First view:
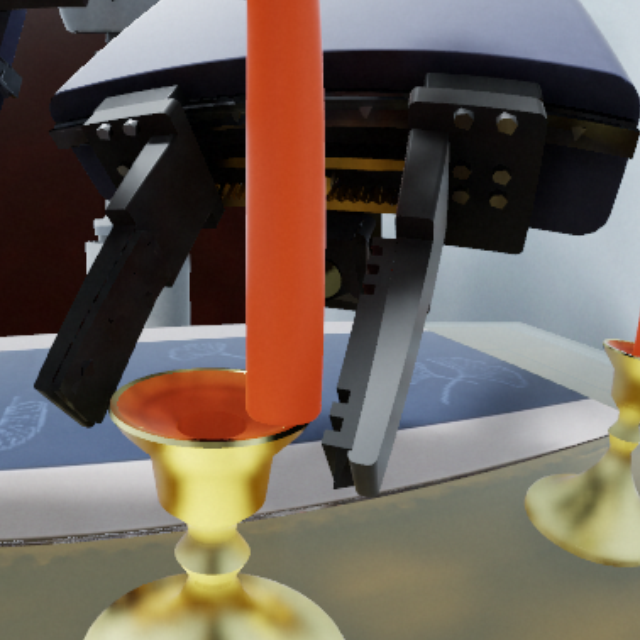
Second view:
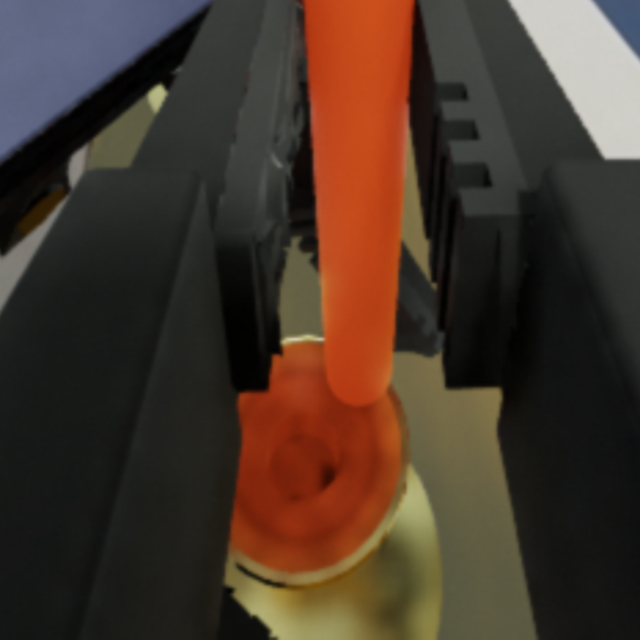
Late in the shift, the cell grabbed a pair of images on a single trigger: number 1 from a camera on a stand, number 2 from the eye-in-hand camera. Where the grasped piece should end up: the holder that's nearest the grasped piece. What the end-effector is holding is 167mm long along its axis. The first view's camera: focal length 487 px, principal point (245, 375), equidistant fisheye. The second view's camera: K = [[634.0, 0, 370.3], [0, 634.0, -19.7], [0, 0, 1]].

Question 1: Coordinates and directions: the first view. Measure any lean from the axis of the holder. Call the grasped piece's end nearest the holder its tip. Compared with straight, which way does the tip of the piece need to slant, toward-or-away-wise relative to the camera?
Away from the camera

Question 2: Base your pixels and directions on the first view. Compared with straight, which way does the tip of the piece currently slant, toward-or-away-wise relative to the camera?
Toward the camera

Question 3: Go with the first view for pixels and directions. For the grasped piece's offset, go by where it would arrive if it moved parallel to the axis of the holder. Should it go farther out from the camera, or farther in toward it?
Farther out from the camera, 8 mm.

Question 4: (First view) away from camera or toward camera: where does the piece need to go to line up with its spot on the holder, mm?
away from camera, 8 mm

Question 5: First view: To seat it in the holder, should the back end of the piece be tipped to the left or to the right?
right
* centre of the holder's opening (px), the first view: (211, 397)
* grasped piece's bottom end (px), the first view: (283, 414)
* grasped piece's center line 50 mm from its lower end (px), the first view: (284, 85)
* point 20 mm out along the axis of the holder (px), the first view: (213, 279)
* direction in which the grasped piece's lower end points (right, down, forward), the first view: [0.00, 0.97, 0.24]
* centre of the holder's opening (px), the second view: (304, 442)
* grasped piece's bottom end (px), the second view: (358, 371)
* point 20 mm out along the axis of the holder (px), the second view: (308, 388)
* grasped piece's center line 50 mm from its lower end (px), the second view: (359, 205)
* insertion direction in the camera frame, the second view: [-0.09, 0.81, 0.57]
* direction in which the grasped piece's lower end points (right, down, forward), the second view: [-0.01, 0.80, 0.59]
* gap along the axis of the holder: 1 mm
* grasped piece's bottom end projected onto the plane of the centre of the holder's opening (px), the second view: (358, 373)
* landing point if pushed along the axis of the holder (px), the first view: (283, 417)
